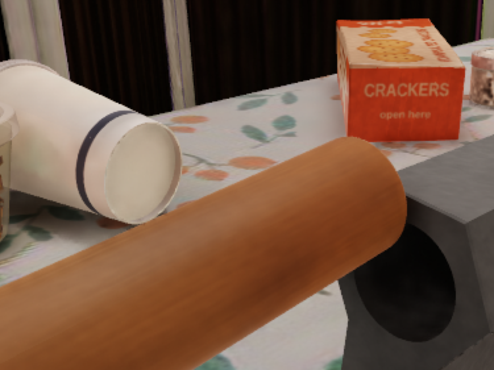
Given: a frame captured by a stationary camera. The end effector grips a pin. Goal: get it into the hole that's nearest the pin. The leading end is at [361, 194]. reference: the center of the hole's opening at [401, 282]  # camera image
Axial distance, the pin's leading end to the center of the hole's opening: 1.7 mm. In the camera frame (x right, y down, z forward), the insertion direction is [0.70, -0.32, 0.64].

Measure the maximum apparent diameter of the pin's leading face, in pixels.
121 px
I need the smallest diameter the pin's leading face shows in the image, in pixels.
83 px
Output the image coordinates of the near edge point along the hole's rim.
[449, 263]
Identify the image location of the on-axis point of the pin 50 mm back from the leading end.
[175, 293]
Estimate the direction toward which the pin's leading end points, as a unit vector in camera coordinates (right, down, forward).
[0.68, -0.41, 0.61]
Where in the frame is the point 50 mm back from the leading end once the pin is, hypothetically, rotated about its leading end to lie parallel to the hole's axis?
[170, 268]
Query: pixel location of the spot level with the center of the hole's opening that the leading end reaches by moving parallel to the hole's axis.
[366, 192]
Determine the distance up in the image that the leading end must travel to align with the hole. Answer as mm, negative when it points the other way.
-21
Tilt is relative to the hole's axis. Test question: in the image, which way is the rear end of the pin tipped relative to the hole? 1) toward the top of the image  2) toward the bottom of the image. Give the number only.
2
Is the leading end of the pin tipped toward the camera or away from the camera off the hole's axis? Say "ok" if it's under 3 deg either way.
ok
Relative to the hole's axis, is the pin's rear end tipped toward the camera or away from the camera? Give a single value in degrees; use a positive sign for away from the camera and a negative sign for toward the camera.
+2
